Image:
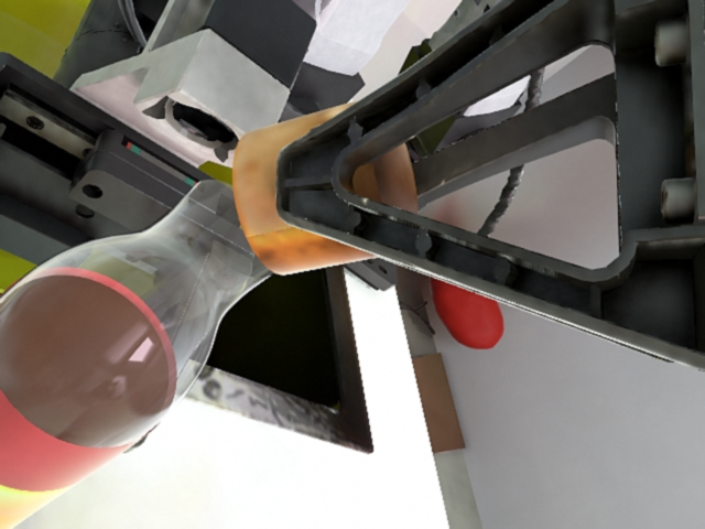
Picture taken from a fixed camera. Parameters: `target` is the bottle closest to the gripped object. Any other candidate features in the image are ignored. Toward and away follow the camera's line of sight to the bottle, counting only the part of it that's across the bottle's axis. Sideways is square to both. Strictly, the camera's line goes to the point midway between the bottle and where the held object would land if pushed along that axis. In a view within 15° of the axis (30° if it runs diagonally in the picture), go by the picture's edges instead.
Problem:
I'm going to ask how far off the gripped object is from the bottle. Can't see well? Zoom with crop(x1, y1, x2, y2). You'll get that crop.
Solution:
crop(90, 0, 420, 330)
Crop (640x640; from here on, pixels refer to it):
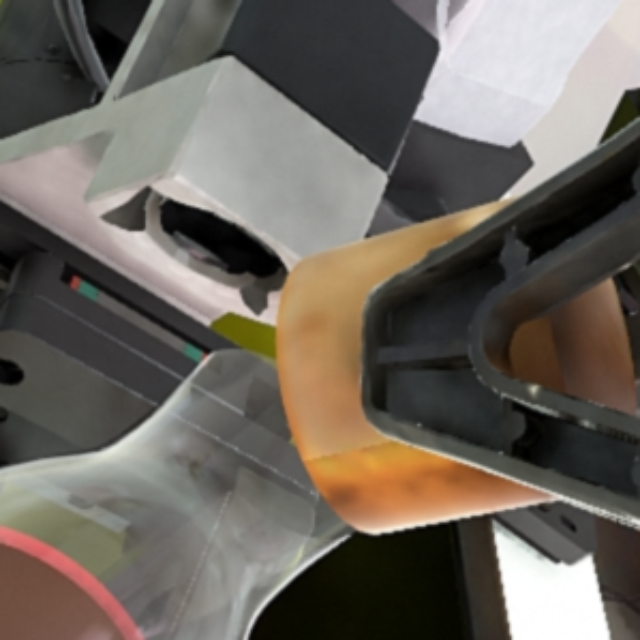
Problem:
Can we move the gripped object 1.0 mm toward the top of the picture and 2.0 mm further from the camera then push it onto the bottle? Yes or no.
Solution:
No. That move goes the wrong way. Swing the gripped object's back end 24° toward the top of the picture, pivoting on its leading end. Move the gripped object 1.0 mm toward the top of the picture and 2.0 mm nearer to the camera. Then slide it straight on.
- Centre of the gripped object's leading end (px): (354,394)
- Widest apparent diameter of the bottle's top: 230 px
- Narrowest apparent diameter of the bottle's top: 128 px
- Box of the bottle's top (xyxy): [190, 348, 372, 539]
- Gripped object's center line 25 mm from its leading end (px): (562,345)
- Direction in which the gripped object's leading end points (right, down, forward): [-0.92, 0.17, 0.35]
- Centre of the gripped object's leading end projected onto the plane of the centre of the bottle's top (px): (298,442)
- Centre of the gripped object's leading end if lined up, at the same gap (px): (341,393)
